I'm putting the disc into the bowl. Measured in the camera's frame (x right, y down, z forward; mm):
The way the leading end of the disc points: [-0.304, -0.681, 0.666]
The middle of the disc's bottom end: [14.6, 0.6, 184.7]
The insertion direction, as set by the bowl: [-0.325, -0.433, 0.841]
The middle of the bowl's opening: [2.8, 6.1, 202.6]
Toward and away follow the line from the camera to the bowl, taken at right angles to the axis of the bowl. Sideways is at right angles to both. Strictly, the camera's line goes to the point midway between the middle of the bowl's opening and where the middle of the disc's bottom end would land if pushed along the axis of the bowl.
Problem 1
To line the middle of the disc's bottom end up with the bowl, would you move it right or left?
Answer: Left

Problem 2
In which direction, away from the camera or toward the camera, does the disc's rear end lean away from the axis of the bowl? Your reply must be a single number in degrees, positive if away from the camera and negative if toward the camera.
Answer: 14

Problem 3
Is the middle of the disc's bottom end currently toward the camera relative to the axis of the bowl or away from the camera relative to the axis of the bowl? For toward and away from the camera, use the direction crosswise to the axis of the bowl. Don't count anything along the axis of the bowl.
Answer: Toward

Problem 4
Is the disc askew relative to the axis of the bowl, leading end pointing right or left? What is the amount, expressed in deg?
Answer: 10° right
